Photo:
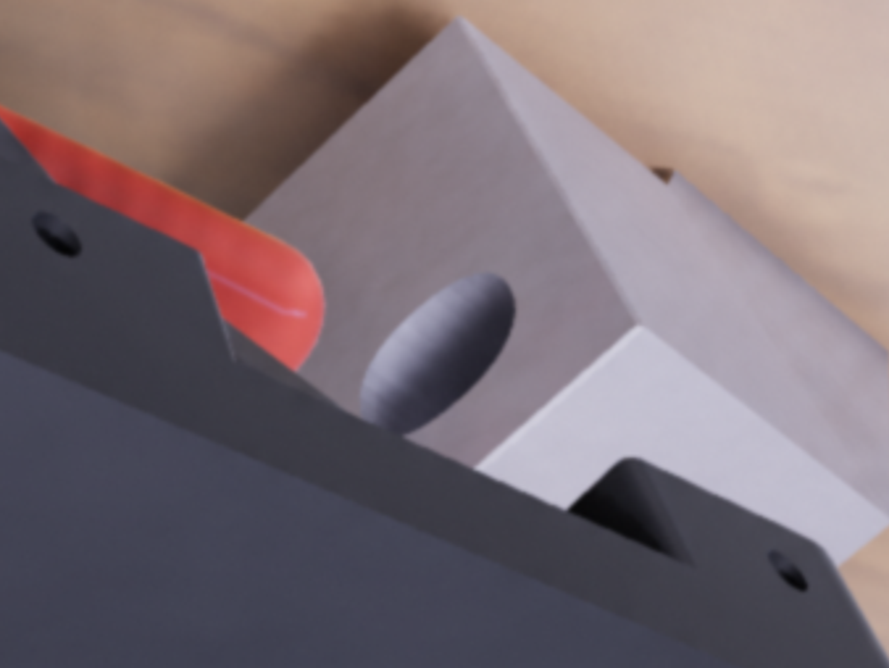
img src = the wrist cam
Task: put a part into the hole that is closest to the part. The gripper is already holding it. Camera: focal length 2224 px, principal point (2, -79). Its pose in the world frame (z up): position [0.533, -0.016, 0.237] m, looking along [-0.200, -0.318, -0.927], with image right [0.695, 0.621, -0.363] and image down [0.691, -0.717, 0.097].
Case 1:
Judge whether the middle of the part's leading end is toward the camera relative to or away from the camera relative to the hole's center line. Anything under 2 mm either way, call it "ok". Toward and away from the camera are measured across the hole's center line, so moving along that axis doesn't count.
away

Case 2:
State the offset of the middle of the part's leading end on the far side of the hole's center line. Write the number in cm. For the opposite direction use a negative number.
0.3

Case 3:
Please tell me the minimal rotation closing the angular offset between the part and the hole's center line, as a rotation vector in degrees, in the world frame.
[-4, -6, -5]

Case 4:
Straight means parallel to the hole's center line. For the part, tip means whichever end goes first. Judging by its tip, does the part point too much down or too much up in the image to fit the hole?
up

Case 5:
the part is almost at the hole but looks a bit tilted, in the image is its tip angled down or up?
its tip is angled up.

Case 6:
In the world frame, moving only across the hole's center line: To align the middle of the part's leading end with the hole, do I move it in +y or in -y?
+y

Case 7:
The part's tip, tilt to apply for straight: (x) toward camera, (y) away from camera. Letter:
x

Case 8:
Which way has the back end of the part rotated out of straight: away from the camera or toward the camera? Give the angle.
Toward the camera, 4°

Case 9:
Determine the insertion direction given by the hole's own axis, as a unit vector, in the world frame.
[0.83, -0.06, -0.55]
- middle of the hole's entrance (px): (435, 354)
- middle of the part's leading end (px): (291, 346)
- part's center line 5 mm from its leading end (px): (253, 327)
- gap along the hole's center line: 1.2 cm
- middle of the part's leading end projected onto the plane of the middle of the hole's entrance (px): (377, 407)
